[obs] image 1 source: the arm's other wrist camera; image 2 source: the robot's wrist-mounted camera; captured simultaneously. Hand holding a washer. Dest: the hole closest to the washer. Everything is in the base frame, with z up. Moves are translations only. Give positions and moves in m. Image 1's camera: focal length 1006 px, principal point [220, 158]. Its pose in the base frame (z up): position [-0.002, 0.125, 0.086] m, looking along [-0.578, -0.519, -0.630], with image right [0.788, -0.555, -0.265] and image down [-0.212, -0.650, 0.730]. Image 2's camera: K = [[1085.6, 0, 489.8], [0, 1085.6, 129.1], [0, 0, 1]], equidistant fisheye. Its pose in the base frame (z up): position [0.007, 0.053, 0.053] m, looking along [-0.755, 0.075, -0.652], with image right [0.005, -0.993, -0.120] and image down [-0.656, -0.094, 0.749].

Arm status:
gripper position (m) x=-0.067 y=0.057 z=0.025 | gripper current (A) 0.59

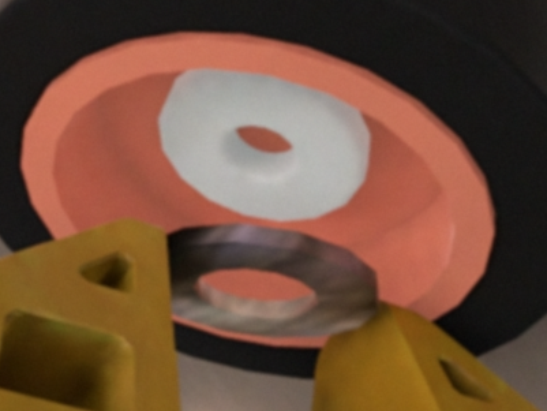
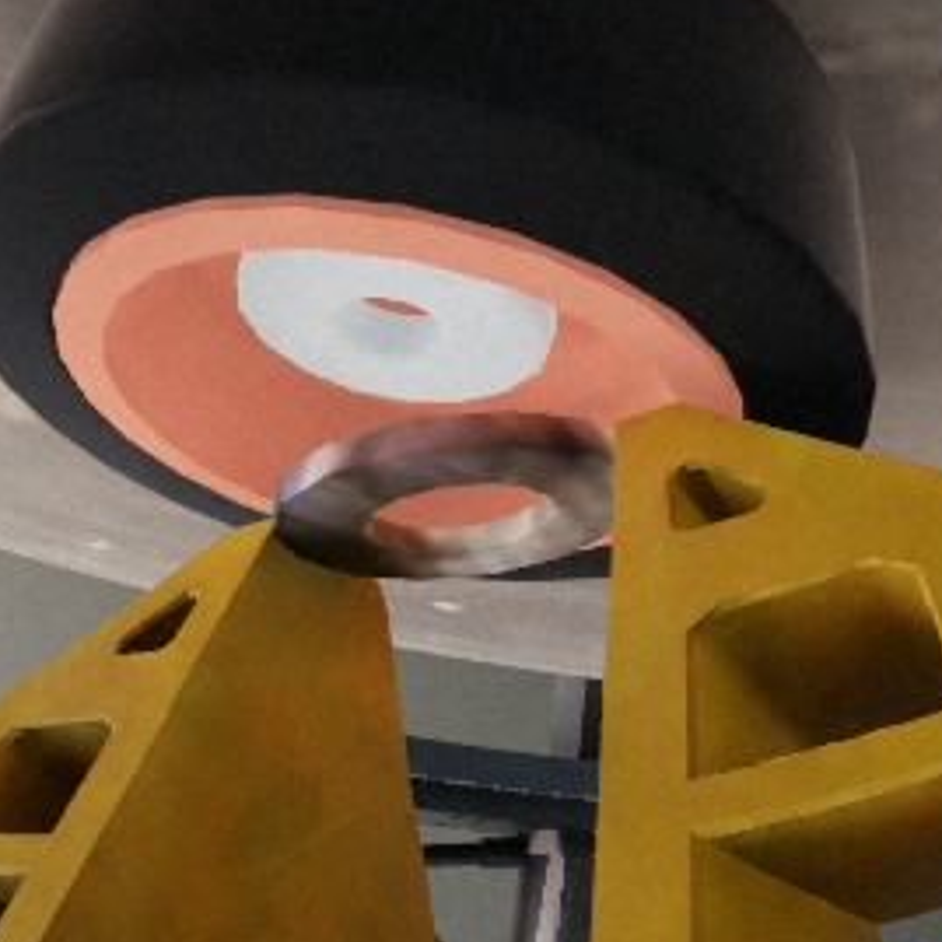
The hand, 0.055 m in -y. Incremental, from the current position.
x=0.000 y=-0.055 z=0.000
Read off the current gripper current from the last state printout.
0.59 A
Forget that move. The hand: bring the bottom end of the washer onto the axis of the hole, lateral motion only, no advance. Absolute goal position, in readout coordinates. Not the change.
x=-0.067 y=0.063 z=0.025
